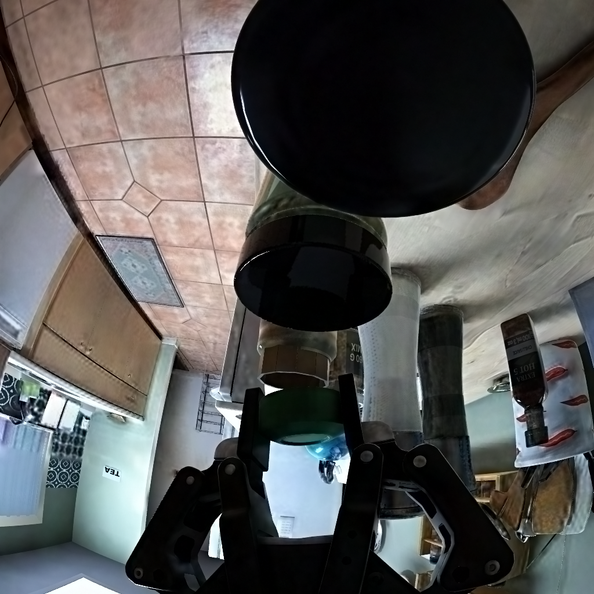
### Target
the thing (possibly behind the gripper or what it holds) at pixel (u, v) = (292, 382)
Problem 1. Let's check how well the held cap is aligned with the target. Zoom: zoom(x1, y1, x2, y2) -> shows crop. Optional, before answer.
zoom(240, 280, 420, 460)
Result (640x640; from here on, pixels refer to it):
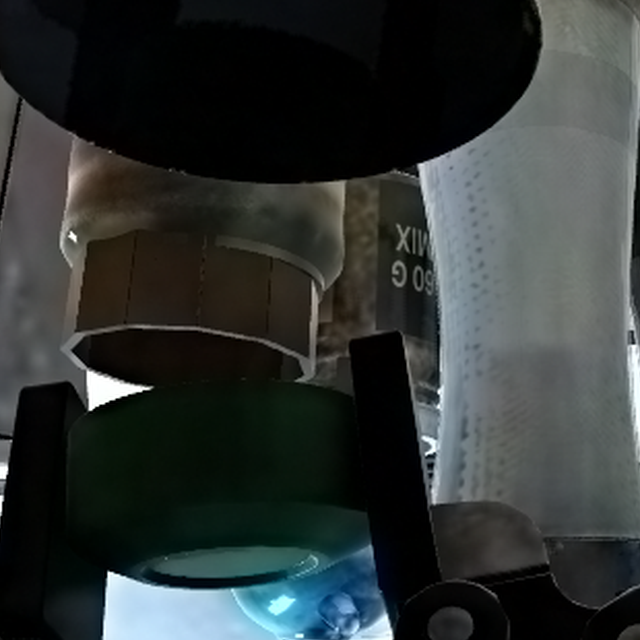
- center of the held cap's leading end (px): (221, 436)
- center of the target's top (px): (187, 364)
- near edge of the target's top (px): (188, 326)
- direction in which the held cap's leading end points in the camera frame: [-0.05, -0.77, 0.64]
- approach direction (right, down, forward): [0.09, -0.84, 0.53]
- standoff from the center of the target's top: 10 mm
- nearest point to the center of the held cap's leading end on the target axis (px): (180, 435)
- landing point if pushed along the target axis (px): (227, 363)

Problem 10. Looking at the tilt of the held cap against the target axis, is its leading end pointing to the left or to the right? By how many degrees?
8° left

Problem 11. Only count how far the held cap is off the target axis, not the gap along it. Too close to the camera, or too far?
Too close.

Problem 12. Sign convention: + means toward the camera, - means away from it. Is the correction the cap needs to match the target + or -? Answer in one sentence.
The correction is -.

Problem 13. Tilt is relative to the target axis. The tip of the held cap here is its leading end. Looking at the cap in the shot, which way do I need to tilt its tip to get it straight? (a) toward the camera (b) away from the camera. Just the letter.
a

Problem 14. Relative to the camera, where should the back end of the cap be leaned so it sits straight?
Away from the camera

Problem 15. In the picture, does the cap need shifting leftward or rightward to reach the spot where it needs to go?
It needs shifting leftward.
